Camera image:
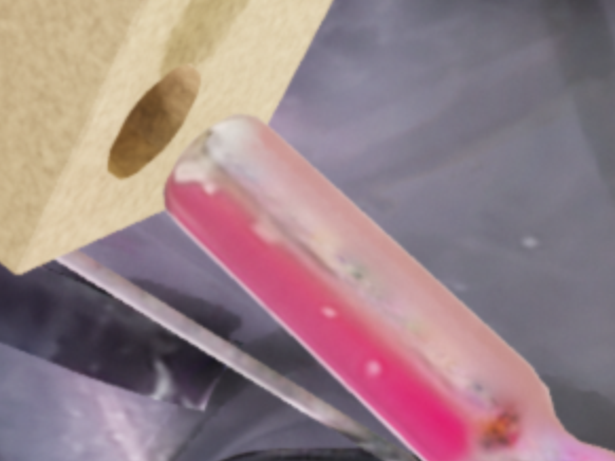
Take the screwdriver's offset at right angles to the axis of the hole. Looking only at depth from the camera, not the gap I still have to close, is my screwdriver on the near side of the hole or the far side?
It's on the near side.
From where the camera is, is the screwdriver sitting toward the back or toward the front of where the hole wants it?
front
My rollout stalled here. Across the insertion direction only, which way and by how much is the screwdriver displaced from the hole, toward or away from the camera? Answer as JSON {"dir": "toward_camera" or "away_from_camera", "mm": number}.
{"dir": "toward_camera", "mm": 5.0}
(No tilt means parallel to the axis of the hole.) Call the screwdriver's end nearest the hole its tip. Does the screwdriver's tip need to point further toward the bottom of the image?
Yes
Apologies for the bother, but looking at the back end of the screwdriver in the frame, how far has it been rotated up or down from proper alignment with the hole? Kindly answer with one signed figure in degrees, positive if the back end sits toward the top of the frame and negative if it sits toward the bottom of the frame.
-6°
